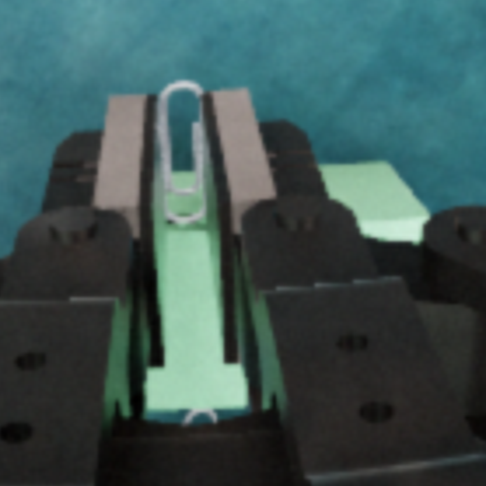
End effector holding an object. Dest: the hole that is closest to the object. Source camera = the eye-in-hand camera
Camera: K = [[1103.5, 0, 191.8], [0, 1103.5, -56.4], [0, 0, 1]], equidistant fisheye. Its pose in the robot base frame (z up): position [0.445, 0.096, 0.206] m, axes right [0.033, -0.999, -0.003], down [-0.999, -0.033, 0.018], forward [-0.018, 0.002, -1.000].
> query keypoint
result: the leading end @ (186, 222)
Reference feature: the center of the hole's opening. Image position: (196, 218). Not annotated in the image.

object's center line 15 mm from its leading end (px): (182, 151)
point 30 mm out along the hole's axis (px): (189, 33)
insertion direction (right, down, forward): [0.04, 1.00, 0.02]
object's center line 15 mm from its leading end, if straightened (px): (182, 125)
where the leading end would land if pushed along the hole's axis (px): (186, 233)
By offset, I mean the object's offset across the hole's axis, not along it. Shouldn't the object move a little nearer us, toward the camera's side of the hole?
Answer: No
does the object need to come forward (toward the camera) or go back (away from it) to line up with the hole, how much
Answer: back, 8 mm
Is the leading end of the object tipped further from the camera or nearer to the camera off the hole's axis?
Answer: further
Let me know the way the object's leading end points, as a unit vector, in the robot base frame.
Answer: [-0.85, -0.06, -0.53]
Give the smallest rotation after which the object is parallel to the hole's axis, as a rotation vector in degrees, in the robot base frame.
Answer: [-2, 32, 0]
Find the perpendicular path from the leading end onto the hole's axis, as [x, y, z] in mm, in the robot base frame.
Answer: [0.1, -1.5, -8.5]
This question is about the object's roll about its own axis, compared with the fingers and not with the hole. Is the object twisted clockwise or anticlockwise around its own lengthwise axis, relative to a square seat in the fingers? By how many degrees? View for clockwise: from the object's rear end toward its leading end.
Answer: Unclear from this view: somewhere between 2 degrees clockwise and 32 degrees anticlockwise. A closer look or another angle would help.
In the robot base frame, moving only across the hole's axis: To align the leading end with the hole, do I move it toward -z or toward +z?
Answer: -z
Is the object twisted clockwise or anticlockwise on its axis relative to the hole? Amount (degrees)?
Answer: Unclear from this view: somewhere between 3 degrees clockwise and 31 degrees anticlockwise. I'd look again from closer, or from another side.
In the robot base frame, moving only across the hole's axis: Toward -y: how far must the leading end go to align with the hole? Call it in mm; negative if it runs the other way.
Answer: 2
